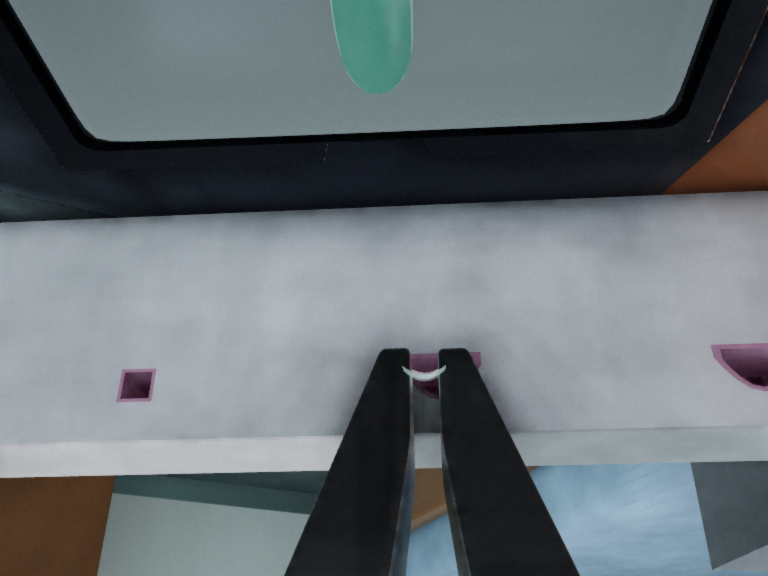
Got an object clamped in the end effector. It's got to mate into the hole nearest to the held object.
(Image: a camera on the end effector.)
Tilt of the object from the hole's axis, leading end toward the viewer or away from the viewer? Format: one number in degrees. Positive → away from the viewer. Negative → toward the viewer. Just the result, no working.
25
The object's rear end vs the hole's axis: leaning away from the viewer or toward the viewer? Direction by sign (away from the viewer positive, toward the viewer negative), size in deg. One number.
-25
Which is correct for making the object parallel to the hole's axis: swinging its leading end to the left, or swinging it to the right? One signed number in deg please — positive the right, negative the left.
0
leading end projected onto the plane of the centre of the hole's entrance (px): (425, 376)
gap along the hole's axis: 1.1 mm
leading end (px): (425, 373)
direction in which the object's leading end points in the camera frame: [0.06, 0.10, 0.99]
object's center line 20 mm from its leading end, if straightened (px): (422, 311)
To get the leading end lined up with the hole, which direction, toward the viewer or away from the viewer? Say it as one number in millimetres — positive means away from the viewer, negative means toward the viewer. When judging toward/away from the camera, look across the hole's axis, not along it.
-0.1
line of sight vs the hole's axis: 24°
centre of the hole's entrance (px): (440, 376)
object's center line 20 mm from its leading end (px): (424, 374)
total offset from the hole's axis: 2.3 mm
